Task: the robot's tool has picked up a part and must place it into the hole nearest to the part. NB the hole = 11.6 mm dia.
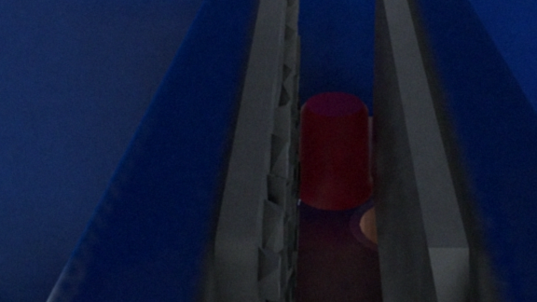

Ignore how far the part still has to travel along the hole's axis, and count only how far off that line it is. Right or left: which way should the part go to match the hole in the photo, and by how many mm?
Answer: Right, 8.6 mm

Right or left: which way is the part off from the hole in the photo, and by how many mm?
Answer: Left, 8.6 mm

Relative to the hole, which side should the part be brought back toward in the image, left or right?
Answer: Right

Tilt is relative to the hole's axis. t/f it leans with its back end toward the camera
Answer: true

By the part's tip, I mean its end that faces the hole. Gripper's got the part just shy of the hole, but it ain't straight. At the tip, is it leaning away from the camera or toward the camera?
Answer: Away
